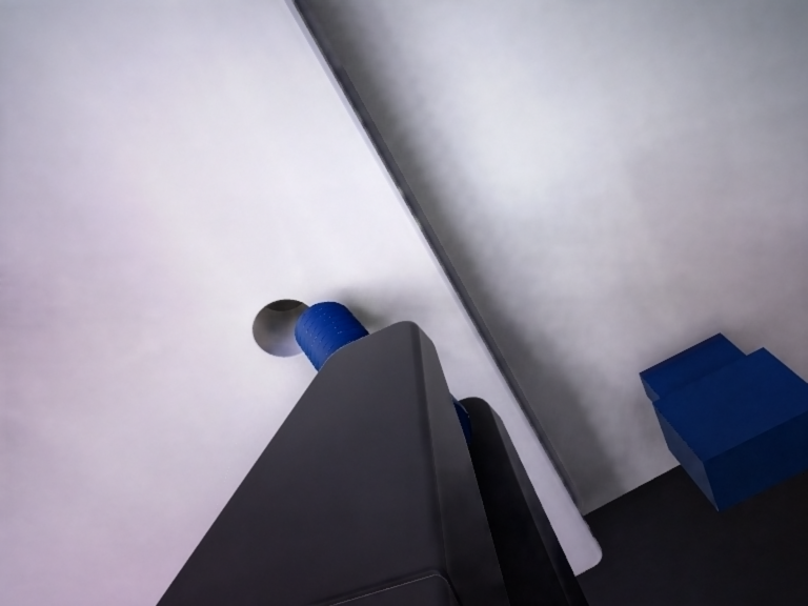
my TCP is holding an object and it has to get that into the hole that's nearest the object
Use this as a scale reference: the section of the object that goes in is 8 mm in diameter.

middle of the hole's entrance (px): (286, 329)
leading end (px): (322, 326)
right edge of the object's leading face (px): (350, 317)
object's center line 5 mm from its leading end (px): (336, 343)
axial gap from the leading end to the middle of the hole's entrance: 4 mm
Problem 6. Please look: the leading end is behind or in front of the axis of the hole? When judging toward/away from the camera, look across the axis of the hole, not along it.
in front
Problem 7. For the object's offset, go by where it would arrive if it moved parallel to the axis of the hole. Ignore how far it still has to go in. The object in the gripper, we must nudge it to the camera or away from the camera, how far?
Away from the camera, 2 mm.
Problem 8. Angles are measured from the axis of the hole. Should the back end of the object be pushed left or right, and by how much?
Left, 15°
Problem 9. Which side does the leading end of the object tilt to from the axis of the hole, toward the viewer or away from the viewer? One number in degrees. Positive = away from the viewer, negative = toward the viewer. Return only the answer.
-2
